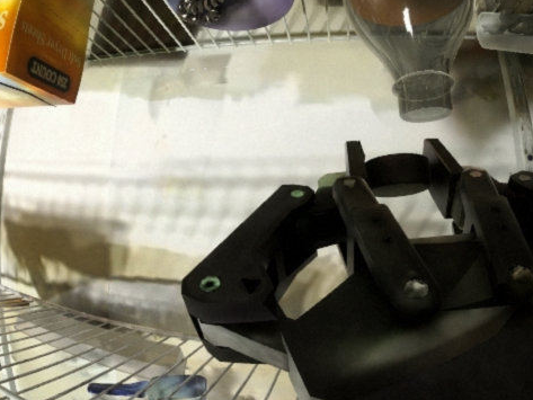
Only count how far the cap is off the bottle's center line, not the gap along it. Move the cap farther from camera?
No
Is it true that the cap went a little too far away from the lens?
Yes
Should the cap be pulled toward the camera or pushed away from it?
pulled
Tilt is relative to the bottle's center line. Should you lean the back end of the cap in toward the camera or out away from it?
away
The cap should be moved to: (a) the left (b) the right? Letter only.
b
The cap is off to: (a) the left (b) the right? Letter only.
a
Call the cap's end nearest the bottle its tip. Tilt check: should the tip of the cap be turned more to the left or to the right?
right
